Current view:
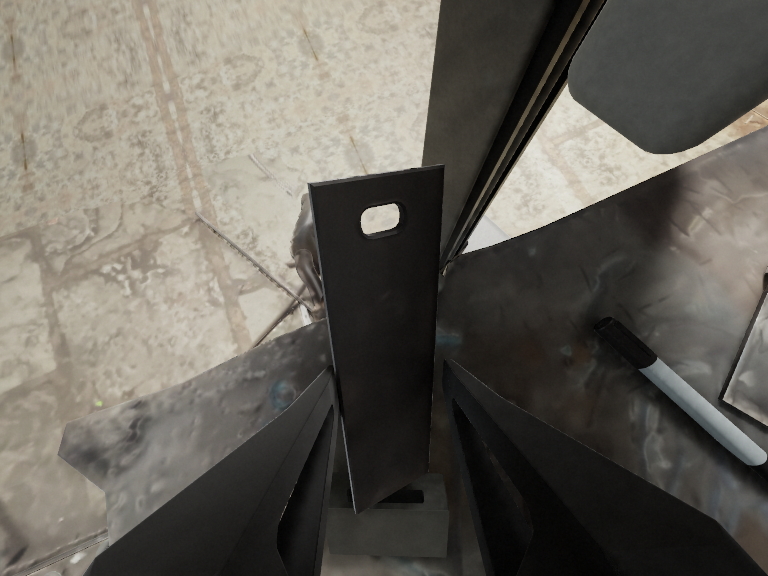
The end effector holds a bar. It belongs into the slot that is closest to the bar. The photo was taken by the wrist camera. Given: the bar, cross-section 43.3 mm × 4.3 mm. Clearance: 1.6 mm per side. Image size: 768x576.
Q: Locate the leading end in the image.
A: (393, 489)
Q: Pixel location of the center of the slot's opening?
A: (384, 495)
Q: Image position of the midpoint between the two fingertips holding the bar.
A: (390, 373)
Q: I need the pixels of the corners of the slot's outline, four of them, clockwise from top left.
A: (347, 488), (423, 490), (424, 503), (345, 502)
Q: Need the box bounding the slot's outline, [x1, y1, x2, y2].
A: [345, 488, 424, 503]
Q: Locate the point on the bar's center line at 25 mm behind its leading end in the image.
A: (392, 459)
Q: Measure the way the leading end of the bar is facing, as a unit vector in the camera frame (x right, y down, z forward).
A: [0.03, 0.90, 0.44]
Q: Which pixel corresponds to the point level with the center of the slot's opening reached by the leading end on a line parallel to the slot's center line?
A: (394, 517)
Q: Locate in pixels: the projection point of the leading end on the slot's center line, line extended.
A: (383, 468)
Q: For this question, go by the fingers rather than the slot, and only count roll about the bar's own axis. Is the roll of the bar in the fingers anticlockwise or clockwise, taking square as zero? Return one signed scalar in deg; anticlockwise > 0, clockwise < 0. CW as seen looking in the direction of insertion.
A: 25.0
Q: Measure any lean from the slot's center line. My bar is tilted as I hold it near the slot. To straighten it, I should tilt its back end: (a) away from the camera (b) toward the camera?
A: a
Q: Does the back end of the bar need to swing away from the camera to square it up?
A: Yes
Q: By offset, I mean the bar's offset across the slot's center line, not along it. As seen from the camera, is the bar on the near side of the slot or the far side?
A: near
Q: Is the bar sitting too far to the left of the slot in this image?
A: No
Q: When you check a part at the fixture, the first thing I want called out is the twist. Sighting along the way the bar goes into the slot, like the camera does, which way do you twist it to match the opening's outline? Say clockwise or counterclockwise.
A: clockwise
